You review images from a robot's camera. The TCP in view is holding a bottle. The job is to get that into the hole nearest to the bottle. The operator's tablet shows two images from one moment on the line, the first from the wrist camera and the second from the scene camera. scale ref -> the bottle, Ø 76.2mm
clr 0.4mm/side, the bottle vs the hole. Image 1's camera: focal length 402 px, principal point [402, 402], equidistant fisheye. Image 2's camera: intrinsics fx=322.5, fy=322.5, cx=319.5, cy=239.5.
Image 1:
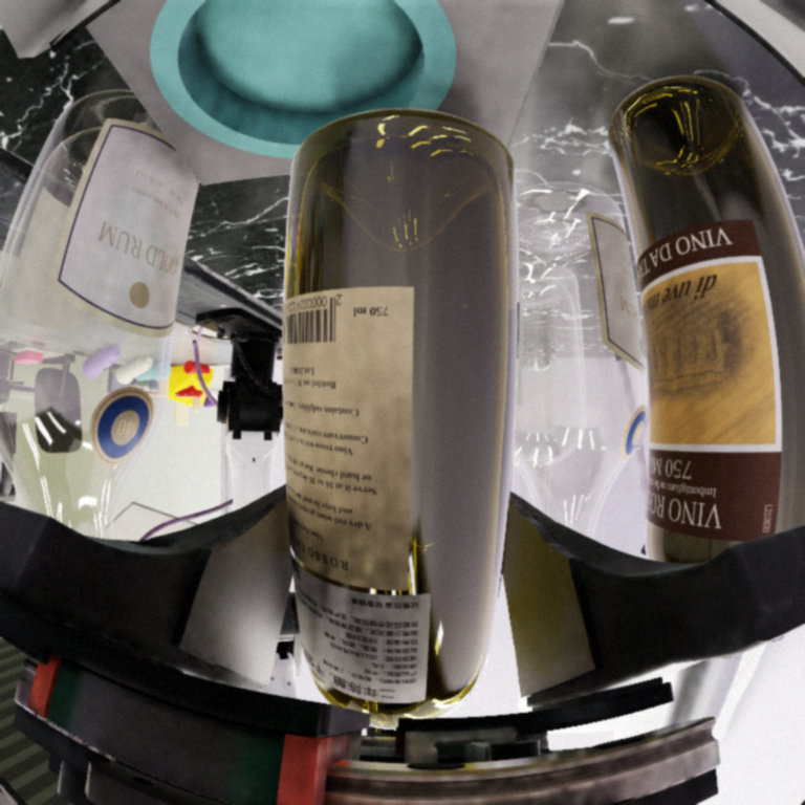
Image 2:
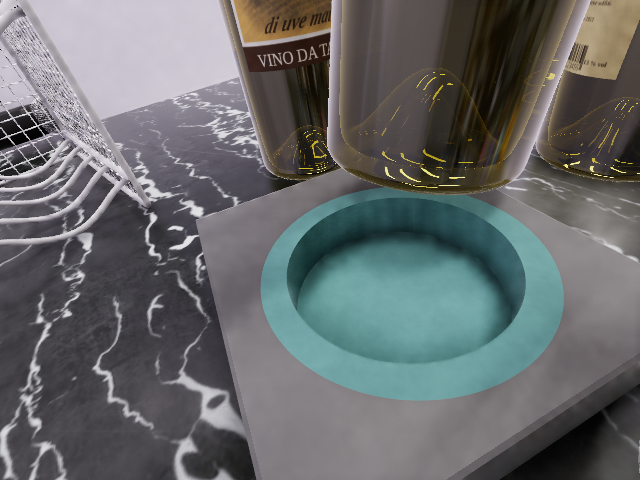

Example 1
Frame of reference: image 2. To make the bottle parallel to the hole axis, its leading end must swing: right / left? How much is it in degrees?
8° right

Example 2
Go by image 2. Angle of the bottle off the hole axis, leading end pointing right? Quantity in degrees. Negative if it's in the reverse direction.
-8

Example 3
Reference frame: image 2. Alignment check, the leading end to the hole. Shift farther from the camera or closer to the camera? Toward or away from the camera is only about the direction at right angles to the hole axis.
closer

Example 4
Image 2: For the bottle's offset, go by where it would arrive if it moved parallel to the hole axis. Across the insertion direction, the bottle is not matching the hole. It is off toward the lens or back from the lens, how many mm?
Back from the lens, 46.2 mm.

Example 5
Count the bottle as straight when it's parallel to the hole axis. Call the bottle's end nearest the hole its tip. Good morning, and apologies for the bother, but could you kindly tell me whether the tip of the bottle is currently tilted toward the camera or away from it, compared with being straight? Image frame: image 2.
Toward

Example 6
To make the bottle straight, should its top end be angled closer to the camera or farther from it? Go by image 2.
It should be angled closer to the camera.

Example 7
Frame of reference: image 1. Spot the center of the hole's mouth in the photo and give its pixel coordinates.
[297, 71]

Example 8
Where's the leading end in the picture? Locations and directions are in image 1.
[403, 162]

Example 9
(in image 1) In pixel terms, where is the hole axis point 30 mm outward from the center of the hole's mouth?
[281, 136]

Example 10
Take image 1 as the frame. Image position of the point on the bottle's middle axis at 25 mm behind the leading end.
[402, 226]

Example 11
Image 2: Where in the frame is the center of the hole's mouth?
[396, 259]

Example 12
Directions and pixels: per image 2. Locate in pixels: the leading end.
[418, 157]

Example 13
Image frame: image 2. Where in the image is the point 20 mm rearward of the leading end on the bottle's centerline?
[428, 107]

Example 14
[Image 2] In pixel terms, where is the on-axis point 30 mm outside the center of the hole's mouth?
[395, 183]

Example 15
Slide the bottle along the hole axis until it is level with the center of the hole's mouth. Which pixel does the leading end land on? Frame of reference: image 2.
[416, 187]

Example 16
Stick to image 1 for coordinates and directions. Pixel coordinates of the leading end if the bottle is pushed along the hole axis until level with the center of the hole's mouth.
[404, 133]
